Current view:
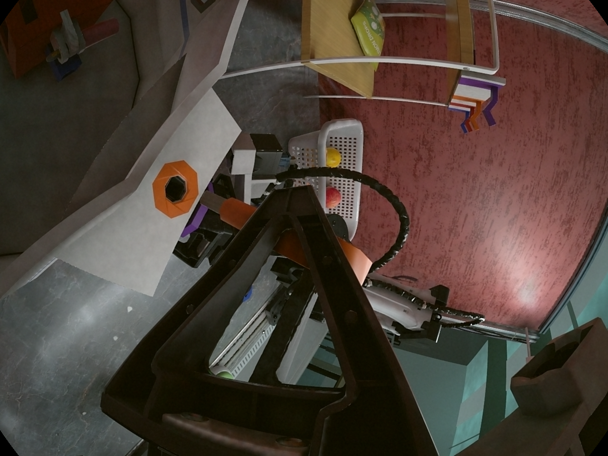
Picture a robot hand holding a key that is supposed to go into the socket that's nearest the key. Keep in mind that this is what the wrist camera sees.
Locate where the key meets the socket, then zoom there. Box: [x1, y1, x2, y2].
[140, 140, 260, 260]
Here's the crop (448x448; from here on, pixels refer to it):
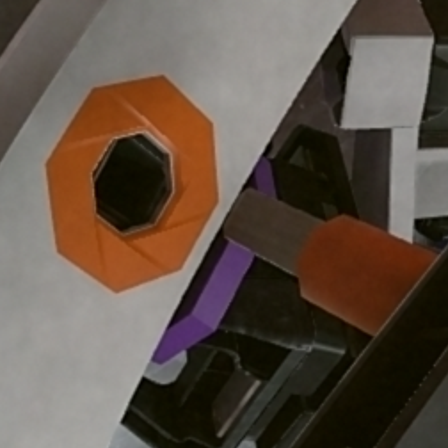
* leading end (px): [243, 216]
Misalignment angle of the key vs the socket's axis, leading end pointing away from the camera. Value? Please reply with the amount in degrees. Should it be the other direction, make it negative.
5
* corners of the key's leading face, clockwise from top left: [238, 187], [270, 205], [249, 245], [217, 228]
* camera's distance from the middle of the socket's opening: 15.1 cm
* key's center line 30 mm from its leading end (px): [372, 280]
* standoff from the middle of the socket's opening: 18 mm
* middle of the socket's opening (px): [137, 183]
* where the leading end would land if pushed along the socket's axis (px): [173, 201]
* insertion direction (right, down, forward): [-0.88, -0.21, 0.43]
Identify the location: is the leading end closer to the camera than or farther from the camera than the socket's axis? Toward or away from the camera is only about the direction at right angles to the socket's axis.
farther
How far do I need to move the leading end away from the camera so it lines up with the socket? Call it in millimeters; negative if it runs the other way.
-8
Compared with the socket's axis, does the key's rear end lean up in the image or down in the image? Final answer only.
down
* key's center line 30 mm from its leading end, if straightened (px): [394, 249]
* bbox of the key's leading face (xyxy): [217, 187, 270, 245]
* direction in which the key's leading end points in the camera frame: [-0.80, -0.34, 0.50]
